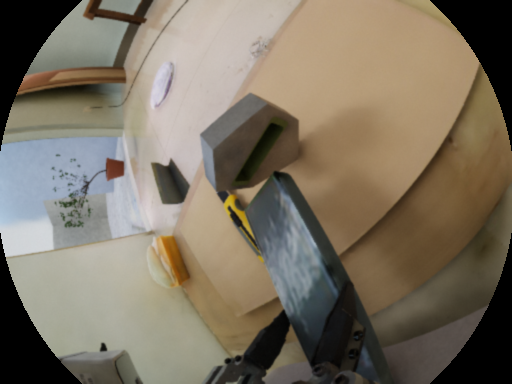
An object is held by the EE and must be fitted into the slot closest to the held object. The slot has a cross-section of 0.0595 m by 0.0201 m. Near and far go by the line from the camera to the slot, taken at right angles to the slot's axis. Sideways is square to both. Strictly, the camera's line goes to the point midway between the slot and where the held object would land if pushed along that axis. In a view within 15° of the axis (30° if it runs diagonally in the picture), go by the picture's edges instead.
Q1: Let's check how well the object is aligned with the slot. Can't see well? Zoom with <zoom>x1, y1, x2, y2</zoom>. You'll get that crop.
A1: <zoom>110, 60, 410, 360</zoom>
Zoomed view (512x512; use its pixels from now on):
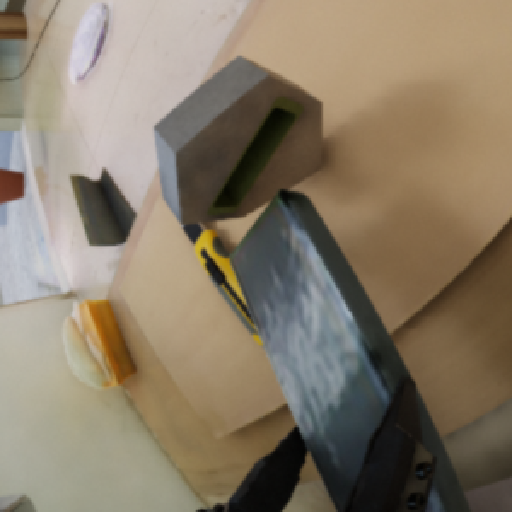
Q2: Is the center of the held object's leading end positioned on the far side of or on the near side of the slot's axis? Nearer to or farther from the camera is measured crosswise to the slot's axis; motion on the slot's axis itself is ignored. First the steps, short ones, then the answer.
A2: Leading end at (263, 225), slot at (253, 161)
Gap along the axis ≈ 16.3 mm
Pushed straight in, it lands at (245, 205)
Its miss has a component of 26.7 px to the far side
Scale that way ≈ 0.91 px/mm
Offset = 26.7 / 0.91 = 29.3 mm
Final answer: Far side
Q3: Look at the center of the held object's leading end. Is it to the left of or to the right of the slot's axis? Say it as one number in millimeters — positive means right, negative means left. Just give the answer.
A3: -18.9
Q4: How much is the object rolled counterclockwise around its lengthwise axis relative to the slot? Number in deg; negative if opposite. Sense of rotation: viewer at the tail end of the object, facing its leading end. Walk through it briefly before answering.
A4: Across its leading end, its midline runs from (239, 255) to (292, 189)
Matched to the slot, that would run from (236, 255) to (295, 189)
So it's rolled about 5° counterclockwise
Final answer: +5
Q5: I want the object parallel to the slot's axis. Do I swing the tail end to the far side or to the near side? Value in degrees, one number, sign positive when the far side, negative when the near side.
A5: +12
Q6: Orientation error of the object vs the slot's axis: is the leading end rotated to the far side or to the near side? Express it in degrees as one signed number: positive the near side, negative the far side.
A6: -12
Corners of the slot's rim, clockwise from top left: (274, 106), (298, 115), (237, 205), (211, 207)
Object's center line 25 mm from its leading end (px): (281, 262)
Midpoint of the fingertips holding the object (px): (355, 399)
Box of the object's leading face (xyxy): [227, 186, 303, 255]
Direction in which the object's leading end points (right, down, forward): [-0.35, -0.76, 0.54]
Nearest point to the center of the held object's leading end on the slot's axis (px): (275, 182)
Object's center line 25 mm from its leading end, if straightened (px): (292, 258)
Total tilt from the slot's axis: 17°
